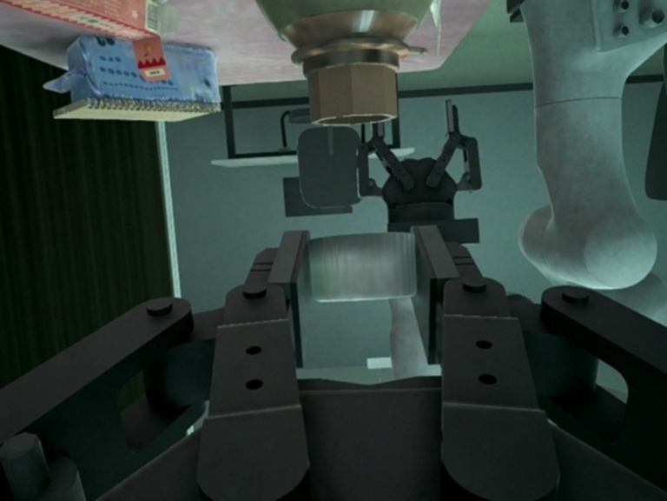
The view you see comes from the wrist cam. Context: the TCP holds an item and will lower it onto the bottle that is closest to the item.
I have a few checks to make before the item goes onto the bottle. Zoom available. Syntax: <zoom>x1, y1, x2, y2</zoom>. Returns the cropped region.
<zoom>250, 40, 510, 300</zoom>
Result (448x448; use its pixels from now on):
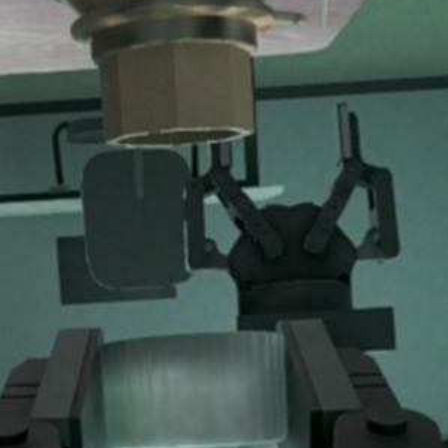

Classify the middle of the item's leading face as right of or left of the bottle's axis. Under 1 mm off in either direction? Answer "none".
none

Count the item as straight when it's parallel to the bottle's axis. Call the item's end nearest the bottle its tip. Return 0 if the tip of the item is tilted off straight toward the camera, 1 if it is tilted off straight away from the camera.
1

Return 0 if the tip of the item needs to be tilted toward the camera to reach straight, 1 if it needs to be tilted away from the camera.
0

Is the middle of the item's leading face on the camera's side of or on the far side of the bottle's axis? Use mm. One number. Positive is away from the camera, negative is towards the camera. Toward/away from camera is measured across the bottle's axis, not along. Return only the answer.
-5

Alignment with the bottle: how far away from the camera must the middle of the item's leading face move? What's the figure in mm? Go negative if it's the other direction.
5

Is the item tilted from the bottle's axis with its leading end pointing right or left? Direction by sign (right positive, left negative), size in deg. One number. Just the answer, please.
0

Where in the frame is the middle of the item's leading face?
[192, 340]

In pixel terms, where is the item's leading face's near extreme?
[191, 332]

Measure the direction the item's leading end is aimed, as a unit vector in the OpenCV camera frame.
[-0.05, -1.00, 0.06]

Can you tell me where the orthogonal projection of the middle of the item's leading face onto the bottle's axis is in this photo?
[190, 337]

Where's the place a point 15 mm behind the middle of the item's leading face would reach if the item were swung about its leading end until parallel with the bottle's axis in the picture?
[197, 434]

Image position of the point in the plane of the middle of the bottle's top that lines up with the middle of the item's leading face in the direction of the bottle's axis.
[180, 134]
